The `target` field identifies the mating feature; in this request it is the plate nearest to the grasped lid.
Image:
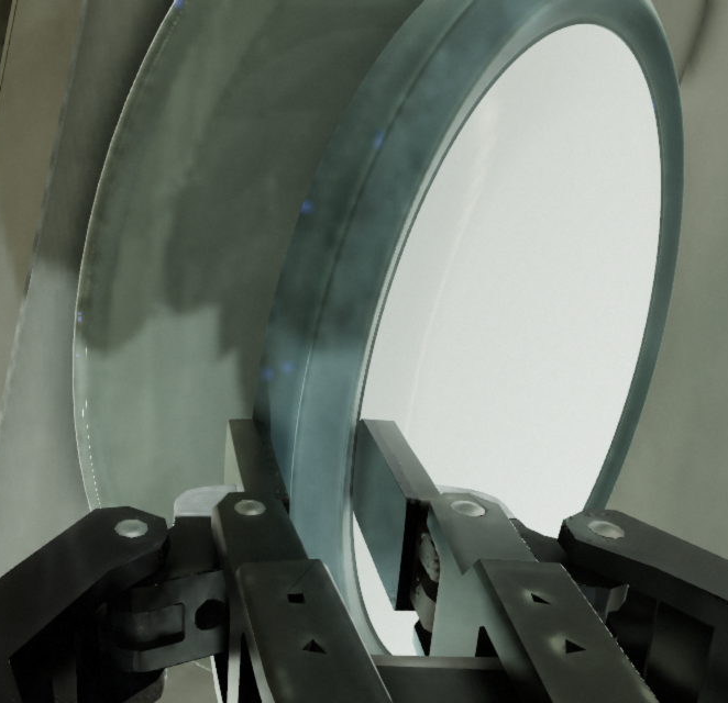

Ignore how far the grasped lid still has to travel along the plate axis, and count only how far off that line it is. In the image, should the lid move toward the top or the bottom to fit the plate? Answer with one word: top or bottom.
top

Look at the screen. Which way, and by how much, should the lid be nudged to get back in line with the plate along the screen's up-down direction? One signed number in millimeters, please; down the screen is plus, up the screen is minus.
-9.4 mm

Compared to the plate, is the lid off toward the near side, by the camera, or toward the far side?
Toward the far side, 2.2 mm.

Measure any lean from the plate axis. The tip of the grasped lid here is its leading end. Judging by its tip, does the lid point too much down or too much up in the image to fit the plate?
down

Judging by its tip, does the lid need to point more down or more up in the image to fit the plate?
up

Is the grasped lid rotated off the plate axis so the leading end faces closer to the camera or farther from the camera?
Closer

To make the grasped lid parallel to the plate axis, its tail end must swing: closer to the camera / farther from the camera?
Closer
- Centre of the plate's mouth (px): (447,292)
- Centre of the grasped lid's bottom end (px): (498,339)
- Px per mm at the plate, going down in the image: 3.2
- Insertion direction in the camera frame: [-0.63, -0.28, 0.72]
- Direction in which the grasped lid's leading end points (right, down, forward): [-0.70, -0.23, 0.68]
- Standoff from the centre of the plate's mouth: 20.2 mm
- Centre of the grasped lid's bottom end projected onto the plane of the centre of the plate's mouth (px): (441,322)
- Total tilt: 6°
